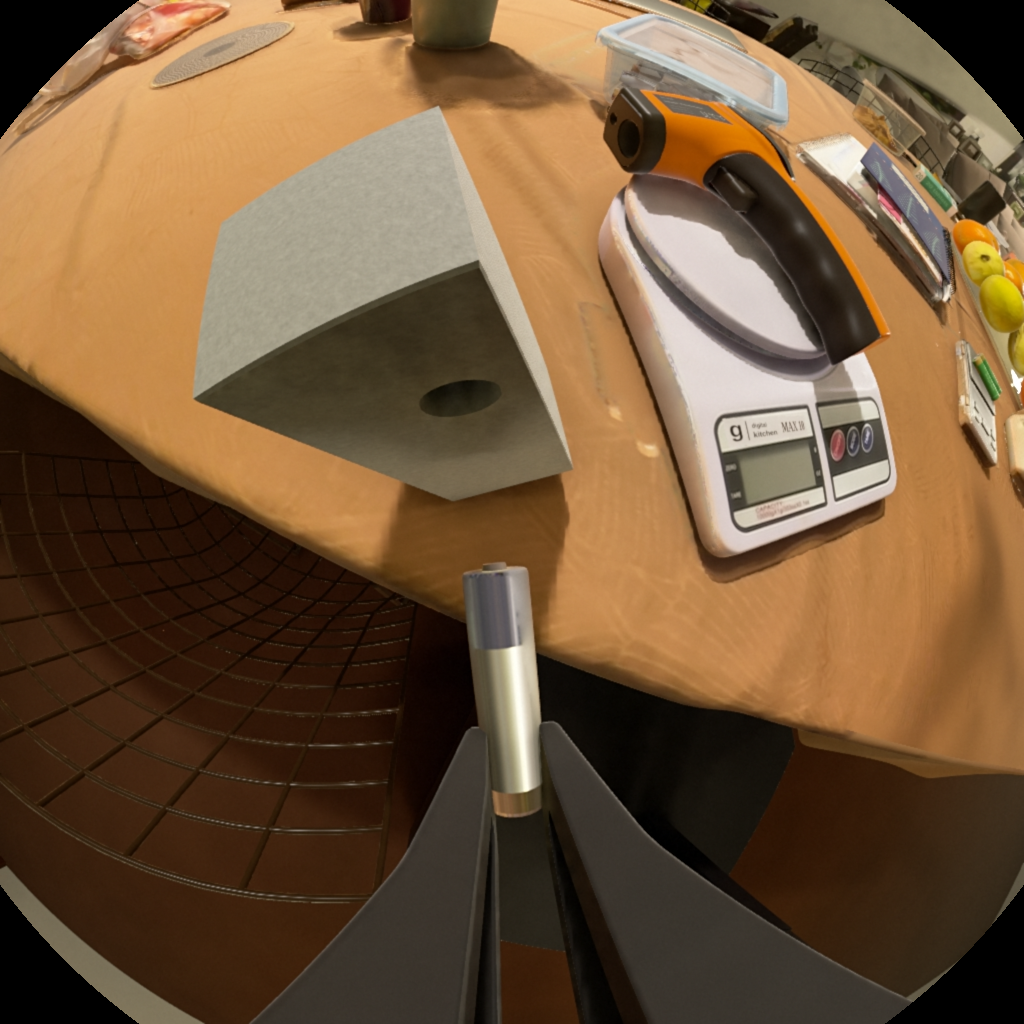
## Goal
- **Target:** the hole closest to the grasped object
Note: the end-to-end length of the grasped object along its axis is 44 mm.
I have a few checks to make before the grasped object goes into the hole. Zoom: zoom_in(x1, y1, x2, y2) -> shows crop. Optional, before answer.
zoom_in(200, 300, 710, 810)
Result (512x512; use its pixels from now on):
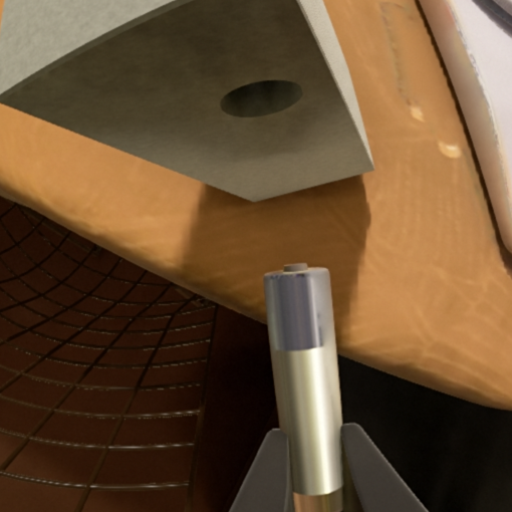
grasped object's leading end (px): [295, 264]
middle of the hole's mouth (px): [261, 99]
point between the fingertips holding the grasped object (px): [314, 448]
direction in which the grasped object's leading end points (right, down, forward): [-0.09, -0.99, 0.06]
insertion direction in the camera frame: [-0.21, -0.96, 0.16]
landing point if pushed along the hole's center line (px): [262, 100]
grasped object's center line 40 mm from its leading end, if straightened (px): [347, 496]
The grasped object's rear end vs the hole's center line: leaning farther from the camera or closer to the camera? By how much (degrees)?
farther, 6°
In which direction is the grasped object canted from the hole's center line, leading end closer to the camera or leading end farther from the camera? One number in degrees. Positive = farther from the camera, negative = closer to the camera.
-6
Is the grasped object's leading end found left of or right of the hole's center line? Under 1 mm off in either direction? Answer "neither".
neither
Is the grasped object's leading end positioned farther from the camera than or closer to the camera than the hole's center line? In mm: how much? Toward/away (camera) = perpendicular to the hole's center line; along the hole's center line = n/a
farther, 0.4 mm
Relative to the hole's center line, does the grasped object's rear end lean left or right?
left
